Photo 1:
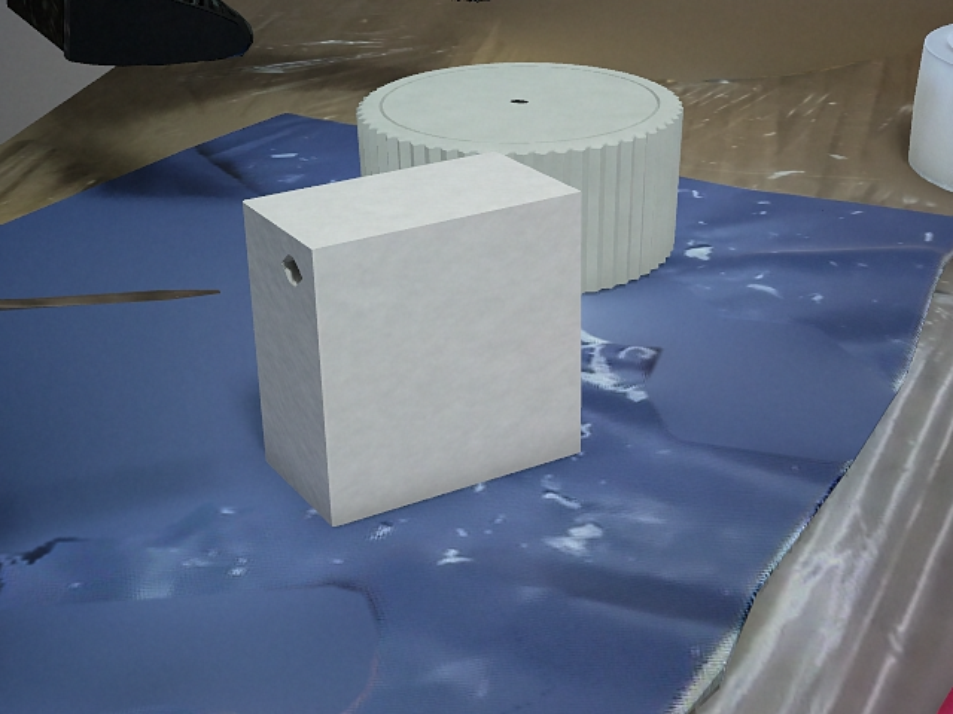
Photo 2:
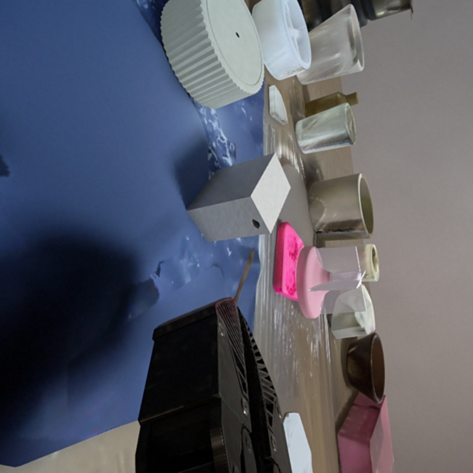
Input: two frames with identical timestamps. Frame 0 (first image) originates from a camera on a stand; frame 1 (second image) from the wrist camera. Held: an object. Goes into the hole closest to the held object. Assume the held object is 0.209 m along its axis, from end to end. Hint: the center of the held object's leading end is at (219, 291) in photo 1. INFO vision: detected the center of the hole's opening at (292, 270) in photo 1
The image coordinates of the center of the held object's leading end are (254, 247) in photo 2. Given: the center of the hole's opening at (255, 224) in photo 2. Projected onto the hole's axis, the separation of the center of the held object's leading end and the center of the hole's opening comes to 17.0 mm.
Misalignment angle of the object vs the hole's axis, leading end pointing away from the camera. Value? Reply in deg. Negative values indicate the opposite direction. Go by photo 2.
8

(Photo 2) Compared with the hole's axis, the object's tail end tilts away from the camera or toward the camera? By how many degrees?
Toward, 8°

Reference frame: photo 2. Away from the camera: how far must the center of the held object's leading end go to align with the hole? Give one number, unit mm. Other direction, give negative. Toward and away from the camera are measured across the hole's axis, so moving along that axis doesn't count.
-3.7

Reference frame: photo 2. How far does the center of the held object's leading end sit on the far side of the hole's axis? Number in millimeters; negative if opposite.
3.7

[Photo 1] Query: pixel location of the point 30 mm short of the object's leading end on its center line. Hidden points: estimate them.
(47, 302)

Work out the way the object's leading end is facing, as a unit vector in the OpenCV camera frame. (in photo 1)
[0.89, -0.08, 0.45]

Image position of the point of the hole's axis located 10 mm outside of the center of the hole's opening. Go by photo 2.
(251, 233)

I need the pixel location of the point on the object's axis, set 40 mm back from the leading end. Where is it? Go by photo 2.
(238, 292)

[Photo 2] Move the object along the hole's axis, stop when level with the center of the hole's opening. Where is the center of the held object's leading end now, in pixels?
(262, 231)

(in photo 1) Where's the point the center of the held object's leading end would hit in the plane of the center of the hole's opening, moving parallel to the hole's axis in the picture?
(307, 272)

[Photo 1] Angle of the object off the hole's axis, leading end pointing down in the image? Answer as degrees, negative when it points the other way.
9

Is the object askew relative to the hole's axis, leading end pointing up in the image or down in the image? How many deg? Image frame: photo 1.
Down, 9°
